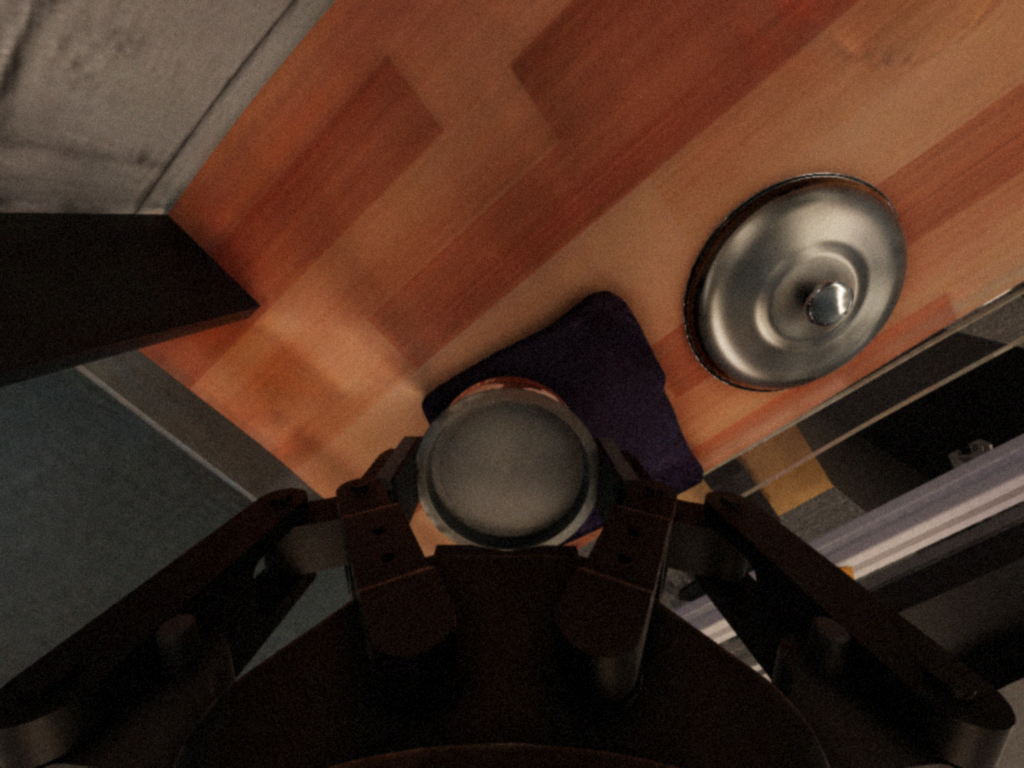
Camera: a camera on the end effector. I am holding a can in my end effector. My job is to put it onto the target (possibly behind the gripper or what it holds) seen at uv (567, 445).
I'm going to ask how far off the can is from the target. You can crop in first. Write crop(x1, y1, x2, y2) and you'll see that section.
crop(160, 60, 790, 690)
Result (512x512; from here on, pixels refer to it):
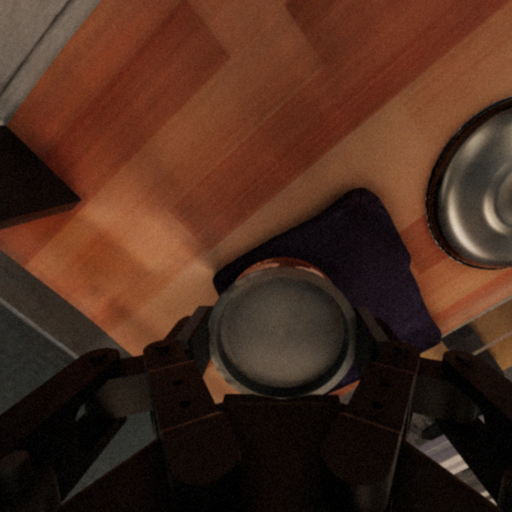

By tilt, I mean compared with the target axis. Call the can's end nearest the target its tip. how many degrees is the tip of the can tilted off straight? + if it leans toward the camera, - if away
-8°

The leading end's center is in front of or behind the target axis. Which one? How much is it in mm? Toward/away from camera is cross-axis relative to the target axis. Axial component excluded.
9.9 mm in front
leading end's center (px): (283, 312)
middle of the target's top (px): (331, 313)
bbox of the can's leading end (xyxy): [226, 256, 340, 362]
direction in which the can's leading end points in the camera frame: [0.00, -0.25, 0.97]
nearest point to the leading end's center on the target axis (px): (333, 321)
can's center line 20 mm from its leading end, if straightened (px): (283, 334)
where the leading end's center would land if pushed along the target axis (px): (283, 304)
